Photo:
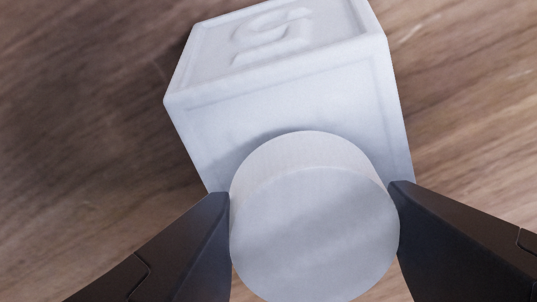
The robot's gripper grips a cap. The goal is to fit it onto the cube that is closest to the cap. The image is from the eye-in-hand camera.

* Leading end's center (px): (304, 200)
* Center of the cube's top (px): (301, 160)
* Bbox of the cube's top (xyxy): [158, 32, 423, 255]
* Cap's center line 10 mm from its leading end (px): (310, 223)
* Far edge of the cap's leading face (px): (310, 261)
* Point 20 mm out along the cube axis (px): (305, 214)
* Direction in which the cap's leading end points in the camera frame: [-0.09, -0.40, 0.91]
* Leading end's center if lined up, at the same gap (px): (303, 181)
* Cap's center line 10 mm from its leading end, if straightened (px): (306, 229)
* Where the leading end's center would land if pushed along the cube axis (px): (302, 179)
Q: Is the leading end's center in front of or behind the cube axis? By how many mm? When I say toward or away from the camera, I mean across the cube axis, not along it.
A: 6 mm behind
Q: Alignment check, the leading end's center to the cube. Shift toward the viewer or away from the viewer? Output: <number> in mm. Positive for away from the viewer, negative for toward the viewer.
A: -6
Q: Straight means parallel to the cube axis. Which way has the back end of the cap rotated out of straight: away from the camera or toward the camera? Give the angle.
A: Toward the camera, 9°
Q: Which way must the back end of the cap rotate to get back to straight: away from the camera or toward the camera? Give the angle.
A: Away from the camera, 9°
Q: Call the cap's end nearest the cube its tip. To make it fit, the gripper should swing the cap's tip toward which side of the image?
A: Right
